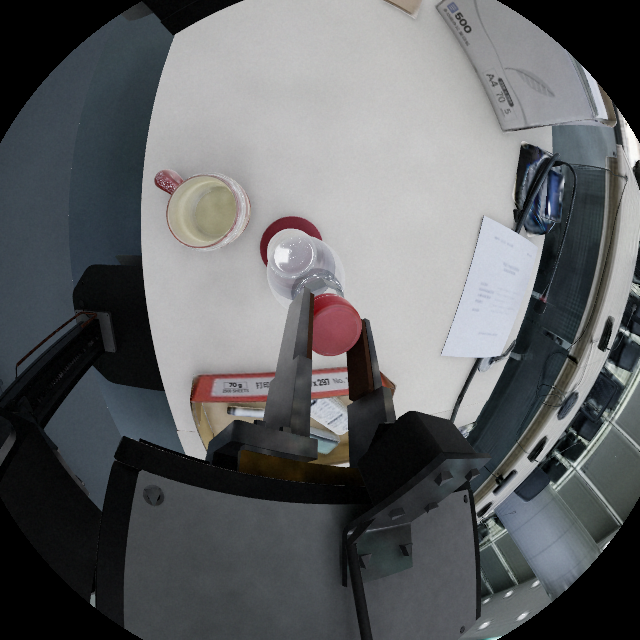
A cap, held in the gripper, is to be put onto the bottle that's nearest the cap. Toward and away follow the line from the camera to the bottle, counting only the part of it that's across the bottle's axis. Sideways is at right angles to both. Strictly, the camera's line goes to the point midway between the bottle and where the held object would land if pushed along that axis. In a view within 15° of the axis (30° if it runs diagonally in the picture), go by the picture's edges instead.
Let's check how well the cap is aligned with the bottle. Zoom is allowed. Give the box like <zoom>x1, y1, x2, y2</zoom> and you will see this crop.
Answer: <zoom>270, 250, 380, 360</zoom>
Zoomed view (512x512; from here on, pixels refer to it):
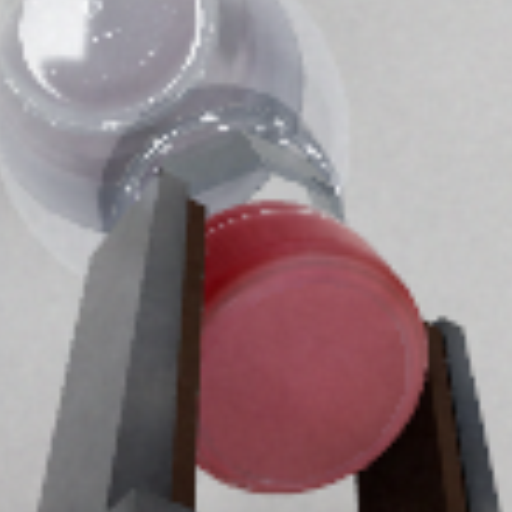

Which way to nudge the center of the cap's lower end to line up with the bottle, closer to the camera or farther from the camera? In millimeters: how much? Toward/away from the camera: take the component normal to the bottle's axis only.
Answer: closer, 6.0 mm
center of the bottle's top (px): [254, 263]
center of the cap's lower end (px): [261, 321]
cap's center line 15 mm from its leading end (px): [296, 373]
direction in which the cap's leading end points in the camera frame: [-0.24, -0.40, 0.89]
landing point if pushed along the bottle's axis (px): [255, 312]
